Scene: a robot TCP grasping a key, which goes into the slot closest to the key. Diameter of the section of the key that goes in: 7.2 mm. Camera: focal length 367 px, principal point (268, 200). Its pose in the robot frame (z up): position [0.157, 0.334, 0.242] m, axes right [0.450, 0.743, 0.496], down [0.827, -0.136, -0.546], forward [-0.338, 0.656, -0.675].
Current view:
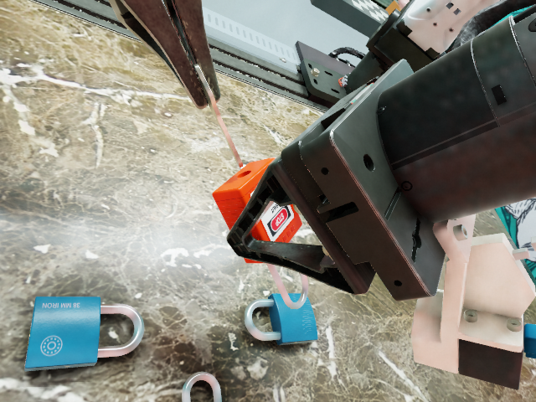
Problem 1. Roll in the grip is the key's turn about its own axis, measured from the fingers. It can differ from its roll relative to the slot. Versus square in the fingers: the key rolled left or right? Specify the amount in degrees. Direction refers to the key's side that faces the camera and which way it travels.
Unclear from this view: probably between 10° left and 25° right. I'd look again from closer, or from another side.
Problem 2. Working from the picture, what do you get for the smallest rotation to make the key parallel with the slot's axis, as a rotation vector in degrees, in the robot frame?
[0, 2, 1]
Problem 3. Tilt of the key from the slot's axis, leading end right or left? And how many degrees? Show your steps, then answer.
Leading end at (241, 166)
50 mm back along its center line: (199, 76)
If it were straight, that would be at (200, 76)
The difference has a component of 0.9 px left
At about 2.03 px/mm, that's 0.9 / 2.03 = 0.4 mm
Its tail end leans asin(0.4 / 50) = 0° that way
Answer: 0°
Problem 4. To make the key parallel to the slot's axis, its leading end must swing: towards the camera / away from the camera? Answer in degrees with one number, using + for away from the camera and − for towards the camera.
2
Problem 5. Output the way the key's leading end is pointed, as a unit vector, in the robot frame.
[0.79, 0.38, -0.49]
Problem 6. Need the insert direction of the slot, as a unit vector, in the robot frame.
[0.77, 0.39, -0.51]
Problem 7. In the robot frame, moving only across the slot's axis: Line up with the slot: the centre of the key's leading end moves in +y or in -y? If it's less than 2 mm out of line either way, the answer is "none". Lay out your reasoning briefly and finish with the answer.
Move right ≈ -0.3 mm, along [0.06, 0.75, 0.66]
Move away from the camera ≈ 0.3 mm, along [-0.64, 0.53, -0.55]
y: -0.3 × 0.75 + 0.3 × 0.53 = -0.1 mm
Answer: none
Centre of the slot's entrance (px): (244, 174)
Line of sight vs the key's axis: 79°
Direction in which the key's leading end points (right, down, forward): [0.39, 0.87, 0.31]
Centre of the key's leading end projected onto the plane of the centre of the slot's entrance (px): (244, 174)
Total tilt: 2°
